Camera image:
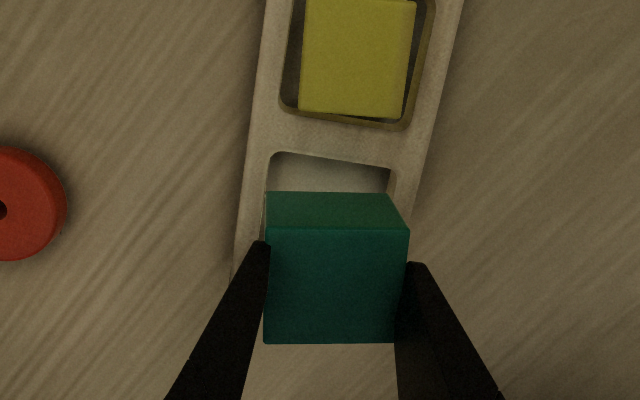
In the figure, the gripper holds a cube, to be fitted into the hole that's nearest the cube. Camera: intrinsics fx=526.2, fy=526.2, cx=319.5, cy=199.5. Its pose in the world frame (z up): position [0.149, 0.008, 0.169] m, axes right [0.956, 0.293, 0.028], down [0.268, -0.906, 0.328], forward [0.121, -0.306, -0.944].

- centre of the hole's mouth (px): (324,219)
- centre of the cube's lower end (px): (324,244)
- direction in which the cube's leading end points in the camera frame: [-0.09, -0.36, 0.93]
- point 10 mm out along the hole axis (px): (325,231)
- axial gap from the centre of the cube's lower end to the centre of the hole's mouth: 19 mm
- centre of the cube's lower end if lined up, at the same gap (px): (326,244)
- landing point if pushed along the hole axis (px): (322,219)

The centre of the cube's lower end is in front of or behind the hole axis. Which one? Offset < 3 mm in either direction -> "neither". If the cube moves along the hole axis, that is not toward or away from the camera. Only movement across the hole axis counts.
neither

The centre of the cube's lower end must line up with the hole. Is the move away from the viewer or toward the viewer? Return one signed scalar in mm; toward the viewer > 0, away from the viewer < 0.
0

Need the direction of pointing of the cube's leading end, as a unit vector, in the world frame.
[-0.07, 0.02, -1.00]

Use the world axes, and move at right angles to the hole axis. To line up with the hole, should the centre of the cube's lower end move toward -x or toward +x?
+x

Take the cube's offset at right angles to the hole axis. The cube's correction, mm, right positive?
1 mm

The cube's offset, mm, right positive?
-1 mm

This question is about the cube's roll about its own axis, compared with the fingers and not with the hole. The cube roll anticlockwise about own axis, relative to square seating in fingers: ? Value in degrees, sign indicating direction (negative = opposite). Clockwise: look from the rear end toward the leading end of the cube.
7.6

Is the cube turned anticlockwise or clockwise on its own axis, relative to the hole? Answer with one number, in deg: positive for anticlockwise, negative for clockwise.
6.9

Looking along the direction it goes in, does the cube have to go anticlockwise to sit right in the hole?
No

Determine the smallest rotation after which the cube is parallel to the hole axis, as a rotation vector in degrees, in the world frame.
[-1, -4, 0]

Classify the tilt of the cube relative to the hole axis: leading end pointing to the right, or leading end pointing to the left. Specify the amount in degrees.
left, 3.6°

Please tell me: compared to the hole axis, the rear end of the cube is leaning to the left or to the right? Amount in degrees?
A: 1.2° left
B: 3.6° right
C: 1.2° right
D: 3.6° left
B

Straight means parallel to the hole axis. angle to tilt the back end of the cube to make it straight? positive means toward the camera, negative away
+2.5°
